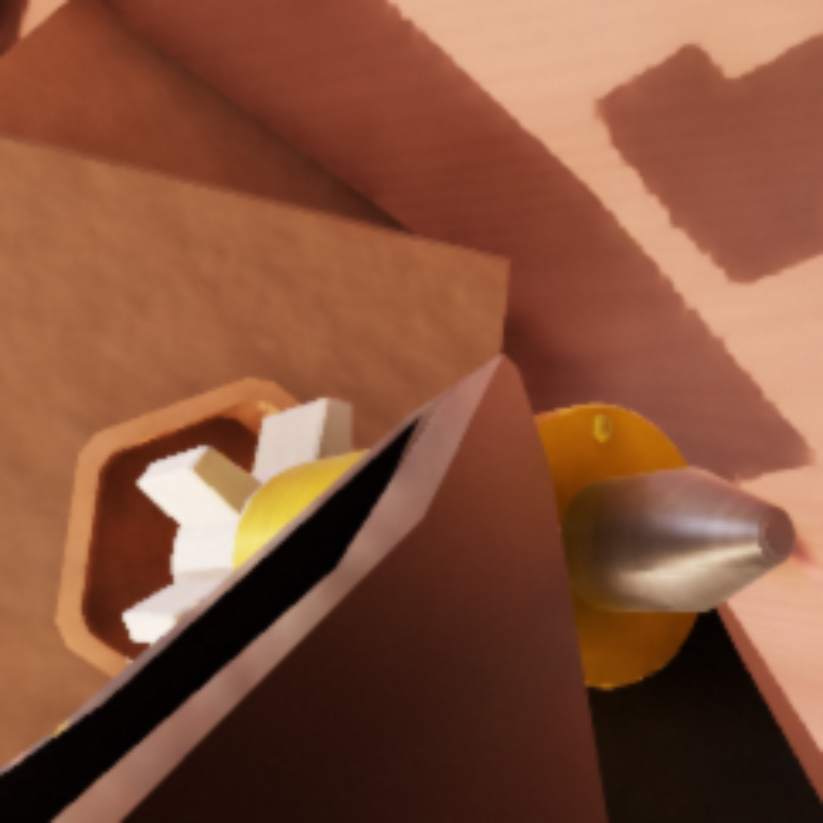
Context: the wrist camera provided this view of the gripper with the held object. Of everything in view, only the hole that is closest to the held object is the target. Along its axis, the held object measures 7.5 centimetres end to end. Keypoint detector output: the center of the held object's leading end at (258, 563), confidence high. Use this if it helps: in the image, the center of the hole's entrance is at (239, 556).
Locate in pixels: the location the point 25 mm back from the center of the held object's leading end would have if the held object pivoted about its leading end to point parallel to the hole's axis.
(324, 570)
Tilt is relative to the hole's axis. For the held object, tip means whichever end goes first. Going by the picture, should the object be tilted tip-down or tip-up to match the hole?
tip-up
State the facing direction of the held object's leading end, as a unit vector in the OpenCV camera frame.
[-0.52, 0.08, 0.85]
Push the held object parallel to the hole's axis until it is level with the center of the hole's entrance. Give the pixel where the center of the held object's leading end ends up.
(236, 561)
